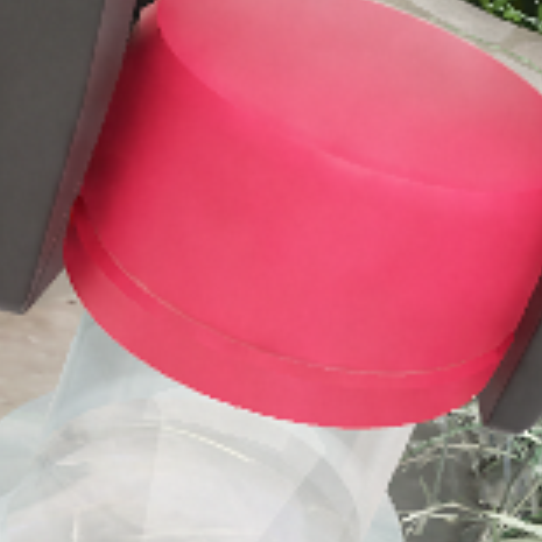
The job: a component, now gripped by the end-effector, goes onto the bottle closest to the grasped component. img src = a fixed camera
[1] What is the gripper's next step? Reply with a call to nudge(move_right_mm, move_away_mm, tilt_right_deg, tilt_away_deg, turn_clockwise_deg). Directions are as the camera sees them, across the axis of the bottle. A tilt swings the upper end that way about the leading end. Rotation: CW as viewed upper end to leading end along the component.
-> nudge(-0.4, -0.9, 0, 2, 0)
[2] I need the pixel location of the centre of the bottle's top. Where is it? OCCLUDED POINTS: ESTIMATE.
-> [267, 341]
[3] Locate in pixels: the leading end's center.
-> [297, 283]
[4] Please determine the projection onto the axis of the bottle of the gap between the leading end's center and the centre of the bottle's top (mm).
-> 4.8
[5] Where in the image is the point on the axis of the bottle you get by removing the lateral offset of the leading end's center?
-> [289, 287]
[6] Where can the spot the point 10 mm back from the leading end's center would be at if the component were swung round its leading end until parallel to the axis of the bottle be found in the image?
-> [344, 166]
